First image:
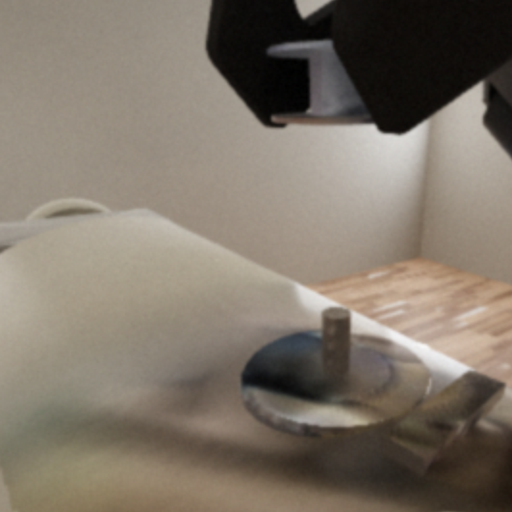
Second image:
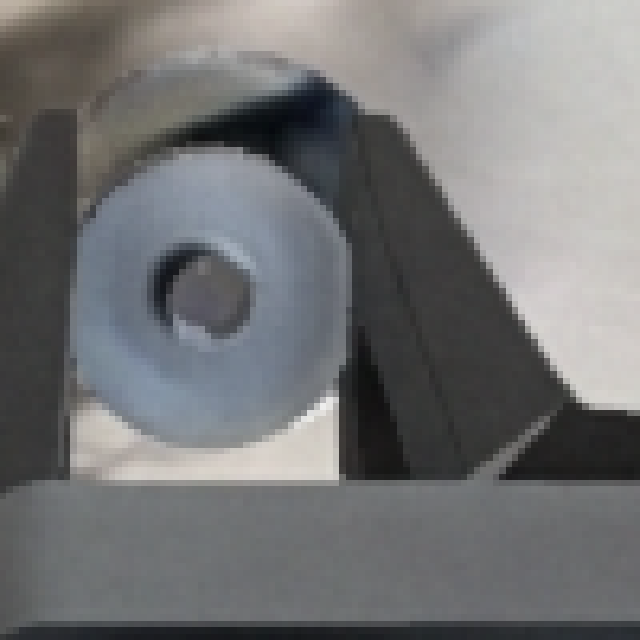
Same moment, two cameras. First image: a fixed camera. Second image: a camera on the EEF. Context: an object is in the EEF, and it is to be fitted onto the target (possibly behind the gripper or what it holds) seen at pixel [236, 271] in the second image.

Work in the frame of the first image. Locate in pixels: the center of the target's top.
(336, 312)

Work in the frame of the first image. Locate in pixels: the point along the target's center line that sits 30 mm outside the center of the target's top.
(338, 141)

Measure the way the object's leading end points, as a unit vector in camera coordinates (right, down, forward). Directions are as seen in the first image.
[0.01, 0.89, 0.45]

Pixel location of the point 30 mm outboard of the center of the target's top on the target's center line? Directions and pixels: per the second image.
(277, 345)

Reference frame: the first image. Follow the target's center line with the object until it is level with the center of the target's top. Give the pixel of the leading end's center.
(342, 331)

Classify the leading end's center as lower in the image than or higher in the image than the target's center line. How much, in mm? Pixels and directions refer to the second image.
5.4 mm higher

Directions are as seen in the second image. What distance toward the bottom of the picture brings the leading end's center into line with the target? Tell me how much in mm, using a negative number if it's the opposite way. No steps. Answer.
5.4

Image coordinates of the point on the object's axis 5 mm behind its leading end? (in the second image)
(208, 294)

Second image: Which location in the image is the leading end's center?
(203, 285)

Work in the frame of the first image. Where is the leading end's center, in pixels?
(346, 119)

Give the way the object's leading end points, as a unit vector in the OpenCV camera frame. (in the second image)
[-0.07, 0.05, 1.00]

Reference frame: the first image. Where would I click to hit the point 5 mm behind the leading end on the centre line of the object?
(346, 79)

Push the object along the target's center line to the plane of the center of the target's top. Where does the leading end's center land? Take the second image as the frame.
(170, 212)

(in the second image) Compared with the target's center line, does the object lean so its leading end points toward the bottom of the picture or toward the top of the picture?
Down

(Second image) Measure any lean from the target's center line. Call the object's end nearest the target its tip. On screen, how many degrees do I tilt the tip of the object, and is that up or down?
3°, up
